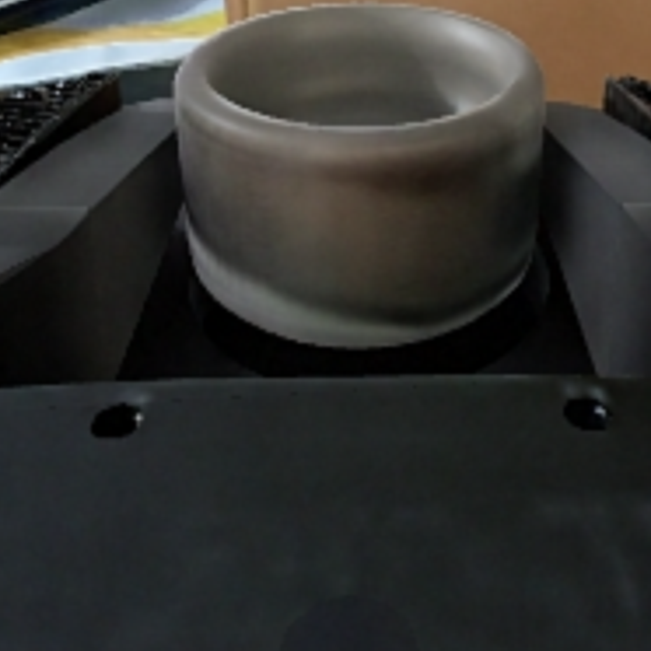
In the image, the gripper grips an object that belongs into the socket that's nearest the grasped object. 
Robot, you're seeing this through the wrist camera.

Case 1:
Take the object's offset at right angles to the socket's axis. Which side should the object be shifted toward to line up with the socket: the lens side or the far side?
the lens side
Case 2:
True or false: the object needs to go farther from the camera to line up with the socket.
False
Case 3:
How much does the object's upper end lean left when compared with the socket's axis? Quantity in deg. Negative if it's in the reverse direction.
0
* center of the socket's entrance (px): (371, 261)
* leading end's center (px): (365, 238)
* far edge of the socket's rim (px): (370, 173)
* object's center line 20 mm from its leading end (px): (364, 141)
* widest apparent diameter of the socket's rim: 358 px
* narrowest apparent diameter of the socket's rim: 221 px
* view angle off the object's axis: 56°
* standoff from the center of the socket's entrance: 2 mm
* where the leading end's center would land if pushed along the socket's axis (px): (365, 246)
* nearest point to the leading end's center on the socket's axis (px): (371, 254)
